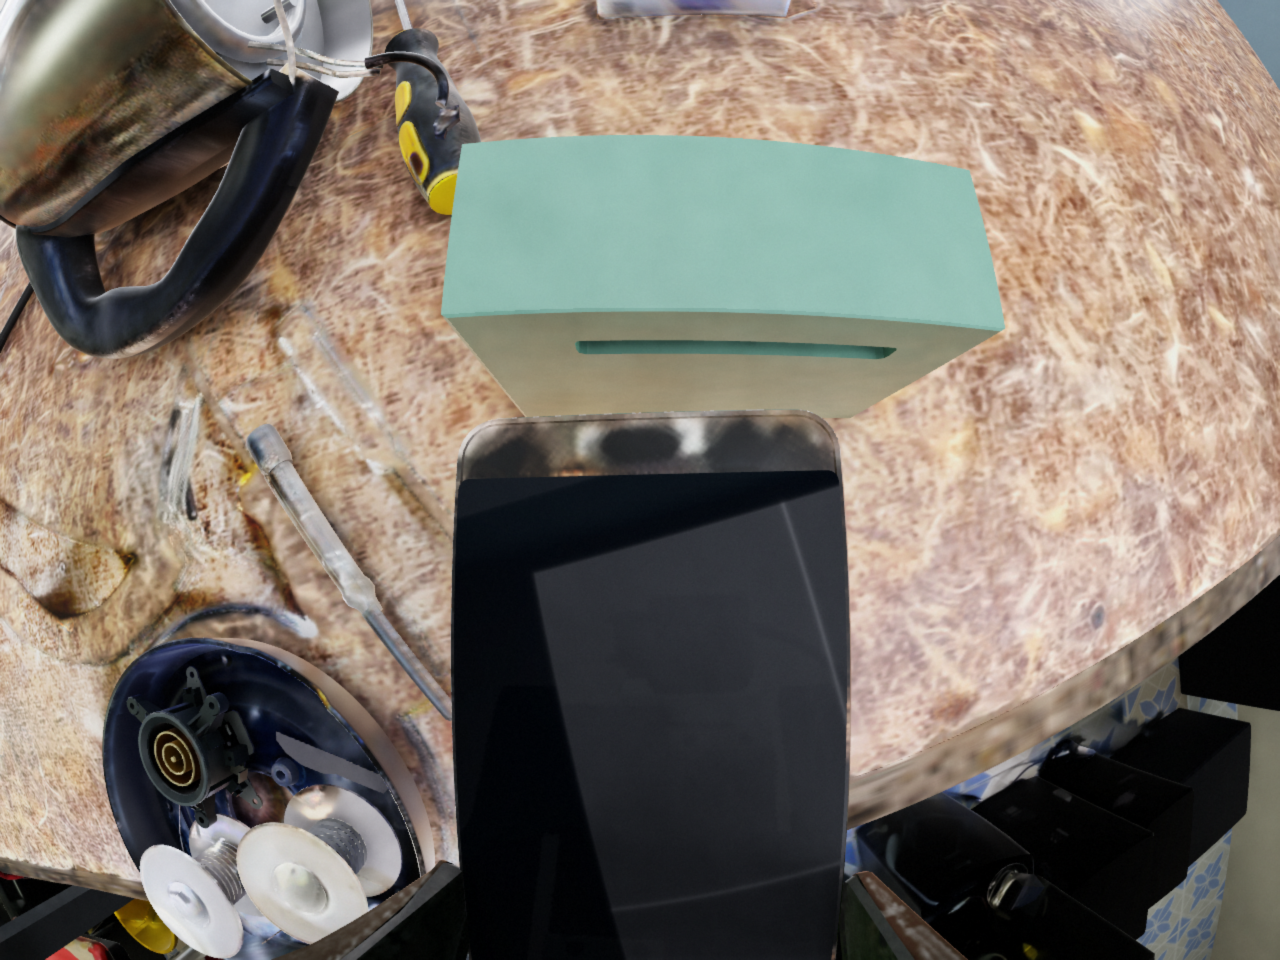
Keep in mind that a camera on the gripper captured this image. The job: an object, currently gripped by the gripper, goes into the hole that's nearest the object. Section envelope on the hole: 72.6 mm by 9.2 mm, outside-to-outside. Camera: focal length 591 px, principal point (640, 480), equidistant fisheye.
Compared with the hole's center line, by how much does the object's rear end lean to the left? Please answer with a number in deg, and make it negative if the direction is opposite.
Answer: 0
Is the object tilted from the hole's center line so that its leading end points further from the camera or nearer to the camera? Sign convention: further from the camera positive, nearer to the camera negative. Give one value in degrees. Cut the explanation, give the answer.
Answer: 7
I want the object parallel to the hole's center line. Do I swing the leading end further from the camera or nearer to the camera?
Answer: Nearer
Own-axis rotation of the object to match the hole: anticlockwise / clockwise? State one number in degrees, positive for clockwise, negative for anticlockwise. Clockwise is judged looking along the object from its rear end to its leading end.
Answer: 6
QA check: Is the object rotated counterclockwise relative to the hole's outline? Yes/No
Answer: Yes
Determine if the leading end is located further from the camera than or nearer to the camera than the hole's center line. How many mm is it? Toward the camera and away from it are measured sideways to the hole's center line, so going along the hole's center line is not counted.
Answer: Nearer, 17 mm
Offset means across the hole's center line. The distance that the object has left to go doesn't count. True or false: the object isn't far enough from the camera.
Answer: True
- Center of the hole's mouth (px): (741, 348)
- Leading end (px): (645, 416)
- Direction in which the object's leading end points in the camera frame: [-0.01, -0.98, 0.21]
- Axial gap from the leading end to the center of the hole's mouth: 19 mm
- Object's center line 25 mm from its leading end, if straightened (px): (647, 551)
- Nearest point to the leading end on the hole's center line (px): (745, 430)
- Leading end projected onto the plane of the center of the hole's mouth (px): (644, 323)
